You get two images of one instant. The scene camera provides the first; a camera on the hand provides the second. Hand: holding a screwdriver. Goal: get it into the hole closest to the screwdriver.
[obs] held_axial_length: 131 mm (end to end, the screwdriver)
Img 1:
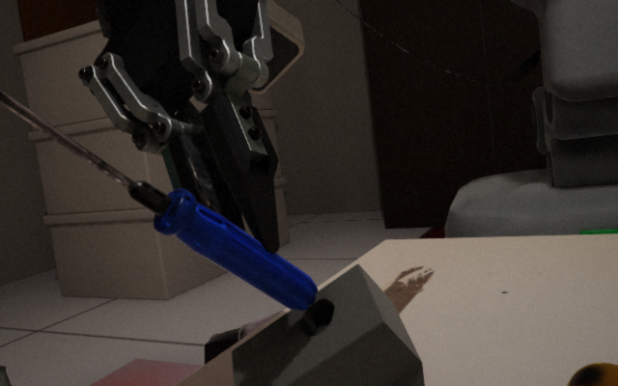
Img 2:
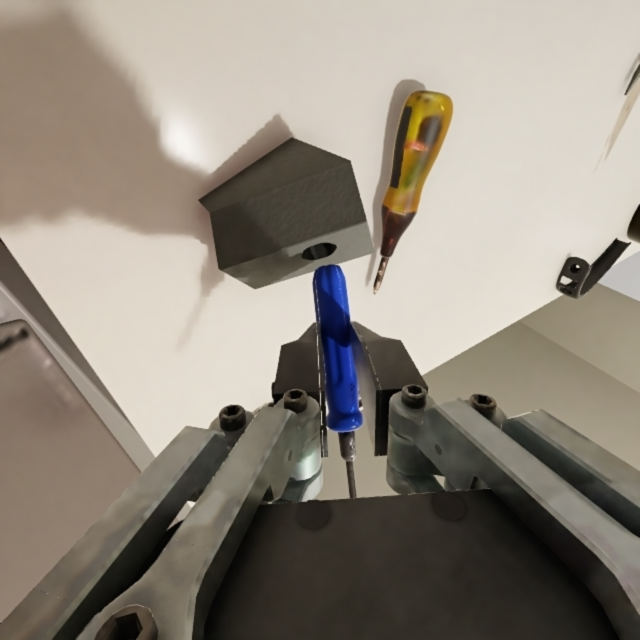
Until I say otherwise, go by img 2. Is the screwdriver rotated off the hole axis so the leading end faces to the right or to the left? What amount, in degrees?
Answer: Right, 6.6°
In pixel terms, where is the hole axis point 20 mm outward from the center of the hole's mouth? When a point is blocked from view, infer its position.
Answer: [328, 294]
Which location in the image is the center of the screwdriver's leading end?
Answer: [327, 266]
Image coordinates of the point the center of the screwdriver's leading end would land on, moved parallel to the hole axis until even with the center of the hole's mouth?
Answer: [323, 248]
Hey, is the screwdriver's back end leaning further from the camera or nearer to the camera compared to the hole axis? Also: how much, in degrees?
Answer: Further, 6.2°
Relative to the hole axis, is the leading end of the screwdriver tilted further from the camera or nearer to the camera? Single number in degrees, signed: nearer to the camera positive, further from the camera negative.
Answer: 6.2
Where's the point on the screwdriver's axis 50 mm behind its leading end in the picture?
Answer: [340, 386]
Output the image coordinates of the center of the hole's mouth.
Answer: [318, 251]
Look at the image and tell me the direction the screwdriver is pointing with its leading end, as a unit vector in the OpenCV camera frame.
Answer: [-0.11, -0.99, 0.10]
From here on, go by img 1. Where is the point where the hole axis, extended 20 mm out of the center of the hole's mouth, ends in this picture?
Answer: [285, 287]
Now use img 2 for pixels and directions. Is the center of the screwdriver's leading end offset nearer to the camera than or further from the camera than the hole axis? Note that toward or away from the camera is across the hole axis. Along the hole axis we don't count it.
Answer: Nearer
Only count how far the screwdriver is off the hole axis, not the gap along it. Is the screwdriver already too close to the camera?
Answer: Yes
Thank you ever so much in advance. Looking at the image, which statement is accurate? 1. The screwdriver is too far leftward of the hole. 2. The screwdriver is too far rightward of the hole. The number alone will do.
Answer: 2
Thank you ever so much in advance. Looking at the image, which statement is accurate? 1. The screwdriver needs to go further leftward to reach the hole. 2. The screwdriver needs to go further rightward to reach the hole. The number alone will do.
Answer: 1
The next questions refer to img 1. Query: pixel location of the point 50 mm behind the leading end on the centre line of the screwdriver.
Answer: [207, 232]
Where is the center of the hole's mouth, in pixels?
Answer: [316, 317]
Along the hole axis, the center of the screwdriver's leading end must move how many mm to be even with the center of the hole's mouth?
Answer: 8.5 mm
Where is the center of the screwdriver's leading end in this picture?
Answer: [308, 297]
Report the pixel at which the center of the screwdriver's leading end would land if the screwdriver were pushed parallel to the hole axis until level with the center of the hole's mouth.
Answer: [321, 310]
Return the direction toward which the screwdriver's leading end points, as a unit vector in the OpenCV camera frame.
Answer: [0.66, 0.53, 0.53]
